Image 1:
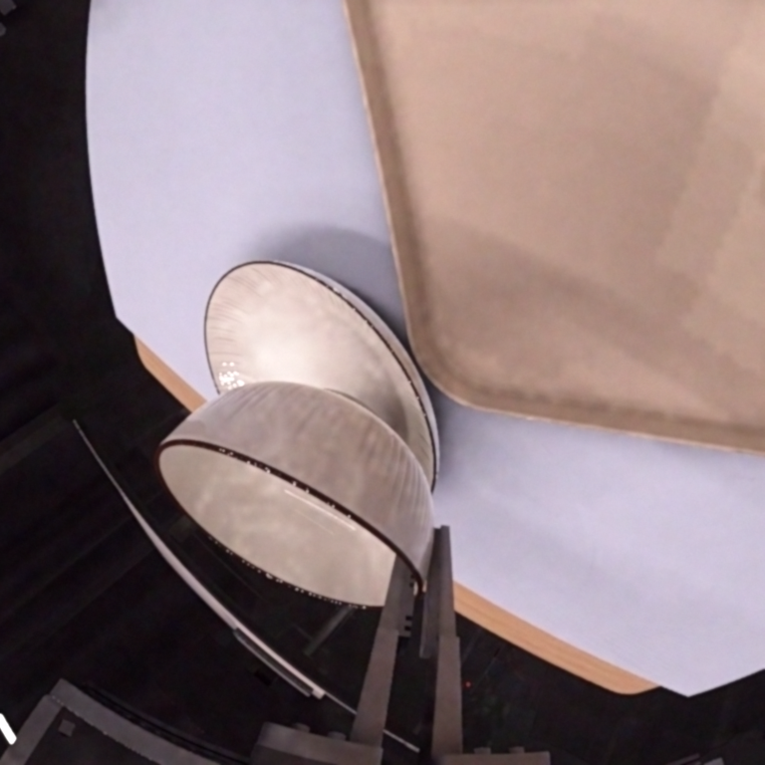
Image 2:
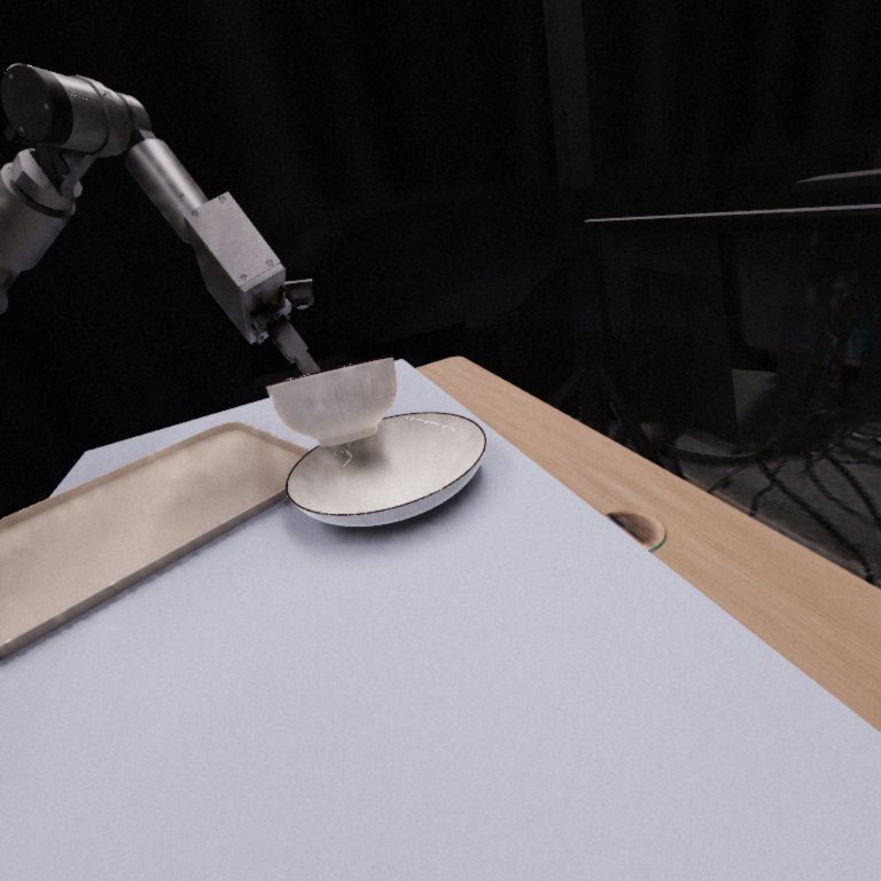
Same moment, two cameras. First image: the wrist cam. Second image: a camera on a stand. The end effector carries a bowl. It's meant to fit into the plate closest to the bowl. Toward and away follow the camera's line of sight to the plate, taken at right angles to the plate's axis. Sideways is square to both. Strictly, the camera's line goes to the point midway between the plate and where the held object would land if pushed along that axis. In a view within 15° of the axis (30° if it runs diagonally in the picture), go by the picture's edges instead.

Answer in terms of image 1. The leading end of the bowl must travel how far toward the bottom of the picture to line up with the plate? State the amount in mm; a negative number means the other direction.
-21
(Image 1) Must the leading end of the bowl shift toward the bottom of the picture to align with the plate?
no
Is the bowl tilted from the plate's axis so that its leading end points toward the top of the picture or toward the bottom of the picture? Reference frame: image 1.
up
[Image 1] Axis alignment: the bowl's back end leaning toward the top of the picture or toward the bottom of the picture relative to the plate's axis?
down
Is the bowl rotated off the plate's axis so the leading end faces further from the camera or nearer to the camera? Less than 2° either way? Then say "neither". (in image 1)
further
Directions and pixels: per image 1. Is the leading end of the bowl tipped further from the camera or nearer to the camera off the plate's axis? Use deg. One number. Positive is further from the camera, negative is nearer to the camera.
5
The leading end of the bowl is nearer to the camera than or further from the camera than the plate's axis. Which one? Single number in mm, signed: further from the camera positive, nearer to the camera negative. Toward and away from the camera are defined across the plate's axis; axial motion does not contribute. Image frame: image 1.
-40
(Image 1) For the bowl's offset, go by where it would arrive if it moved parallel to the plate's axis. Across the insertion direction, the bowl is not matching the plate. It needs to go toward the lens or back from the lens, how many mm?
Back from the lens, 40 mm.
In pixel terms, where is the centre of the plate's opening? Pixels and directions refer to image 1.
[295, 414]
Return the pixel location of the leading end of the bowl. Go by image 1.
[339, 430]
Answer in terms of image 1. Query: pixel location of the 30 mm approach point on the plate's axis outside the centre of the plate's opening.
[258, 443]
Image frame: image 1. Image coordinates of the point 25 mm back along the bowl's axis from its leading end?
[317, 470]
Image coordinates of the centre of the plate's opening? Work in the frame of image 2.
[385, 455]
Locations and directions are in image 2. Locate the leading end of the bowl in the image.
[349, 438]
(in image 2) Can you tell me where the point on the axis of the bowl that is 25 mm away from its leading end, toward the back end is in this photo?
[342, 412]
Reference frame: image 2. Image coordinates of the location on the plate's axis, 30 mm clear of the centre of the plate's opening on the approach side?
[377, 424]
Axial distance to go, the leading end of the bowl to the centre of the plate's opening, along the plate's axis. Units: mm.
10 mm
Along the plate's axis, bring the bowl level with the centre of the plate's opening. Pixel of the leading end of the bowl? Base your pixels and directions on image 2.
[352, 448]
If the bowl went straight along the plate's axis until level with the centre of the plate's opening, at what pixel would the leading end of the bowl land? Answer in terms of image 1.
[352, 419]
